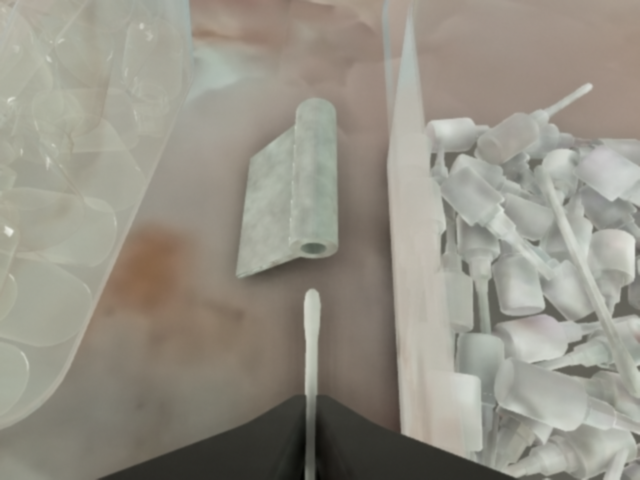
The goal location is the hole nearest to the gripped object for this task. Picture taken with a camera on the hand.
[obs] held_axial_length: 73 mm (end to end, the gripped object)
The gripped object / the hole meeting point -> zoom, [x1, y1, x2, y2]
[190, 200, 440, 450]
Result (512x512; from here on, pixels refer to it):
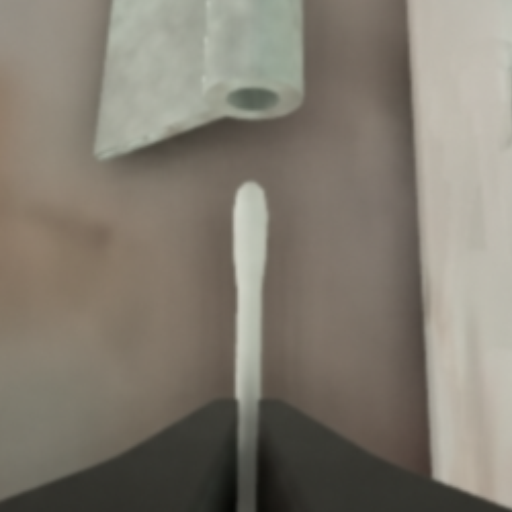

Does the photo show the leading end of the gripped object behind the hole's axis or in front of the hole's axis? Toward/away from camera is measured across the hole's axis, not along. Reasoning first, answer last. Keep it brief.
Leading end at (250, 182), hole at (253, 99)
Gap along the axis ≈ 9.9 mm
Pushed straight in, it lands at (252, 110)
Its miss has a component of 11.0 px away from the viewer
Scale that way ≈ 3.22 px/mm
Offset = 11.0 / 3.22 = 3.4 mm
So: behind

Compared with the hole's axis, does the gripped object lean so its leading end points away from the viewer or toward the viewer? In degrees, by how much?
8° toward

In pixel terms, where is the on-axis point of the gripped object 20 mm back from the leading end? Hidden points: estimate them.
(248, 353)

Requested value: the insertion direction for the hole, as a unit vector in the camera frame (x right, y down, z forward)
[0.01, -0.90, 0.45]

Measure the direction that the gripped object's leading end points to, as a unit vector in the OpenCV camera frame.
[0.00, -0.95, 0.32]
